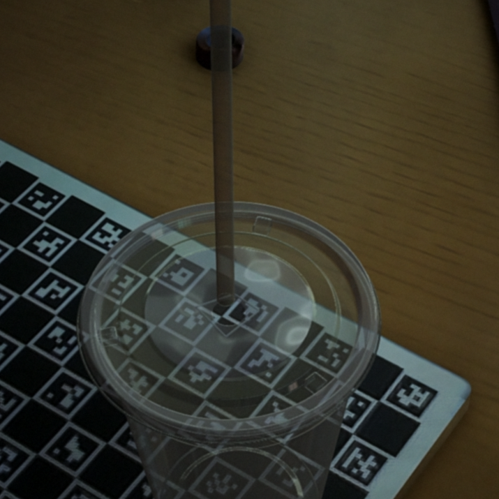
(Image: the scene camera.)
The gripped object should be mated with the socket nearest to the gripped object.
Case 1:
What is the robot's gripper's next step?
It's lined up and straight, so slide it straight in.
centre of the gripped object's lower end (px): (225, 299)
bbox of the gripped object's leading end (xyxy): [216, 293, 234, 306]
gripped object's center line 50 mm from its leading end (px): (223, 191)
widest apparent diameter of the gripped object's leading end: 18 px
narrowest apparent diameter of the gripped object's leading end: 14 px
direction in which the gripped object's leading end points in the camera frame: [-0.01, 0.69, 0.73]
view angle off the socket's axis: 40 deg
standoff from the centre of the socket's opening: 7.5 mm
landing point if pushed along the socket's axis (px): (226, 314)
